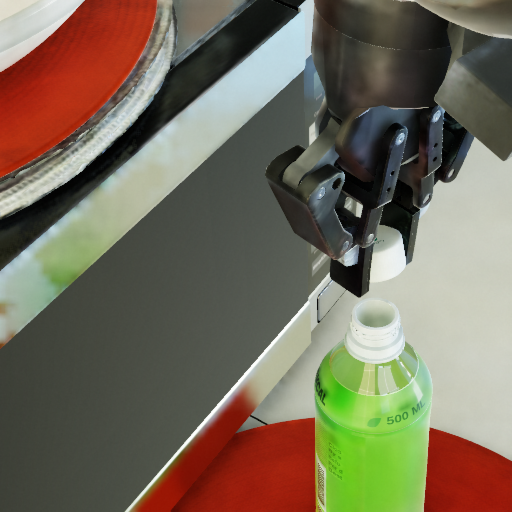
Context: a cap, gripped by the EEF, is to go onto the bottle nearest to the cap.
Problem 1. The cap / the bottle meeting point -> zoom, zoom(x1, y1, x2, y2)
zoom(320, 210, 460, 350)
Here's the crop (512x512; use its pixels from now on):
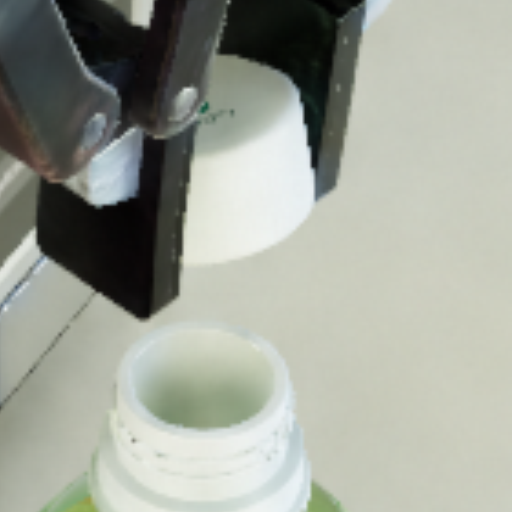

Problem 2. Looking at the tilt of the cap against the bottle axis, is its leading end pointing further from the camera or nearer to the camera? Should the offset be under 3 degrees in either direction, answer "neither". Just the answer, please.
nearer

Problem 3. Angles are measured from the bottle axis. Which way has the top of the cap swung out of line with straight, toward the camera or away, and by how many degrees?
Away from the camera, 11°

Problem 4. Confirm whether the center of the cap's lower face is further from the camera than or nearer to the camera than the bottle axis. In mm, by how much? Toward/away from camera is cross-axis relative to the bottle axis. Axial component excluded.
0.3 mm nearer

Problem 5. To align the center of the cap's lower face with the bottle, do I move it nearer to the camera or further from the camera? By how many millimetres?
0.3 mm further

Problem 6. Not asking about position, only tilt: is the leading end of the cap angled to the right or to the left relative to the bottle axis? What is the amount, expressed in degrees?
9 degrees right

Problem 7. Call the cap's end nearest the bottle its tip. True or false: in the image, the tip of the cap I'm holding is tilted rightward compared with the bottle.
True
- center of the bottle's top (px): [202, 378]
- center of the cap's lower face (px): [208, 211]
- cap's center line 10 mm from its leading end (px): [198, 150]
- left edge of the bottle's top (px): [115, 375]
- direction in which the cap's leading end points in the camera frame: [0.19, 0.85, 0.49]
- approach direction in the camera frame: [0.04, 0.75, 0.66]
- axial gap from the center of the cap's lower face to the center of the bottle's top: 32.9 mm
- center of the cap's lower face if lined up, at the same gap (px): [207, 210]
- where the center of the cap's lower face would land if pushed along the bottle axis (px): [203, 379]
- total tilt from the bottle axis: 14 degrees
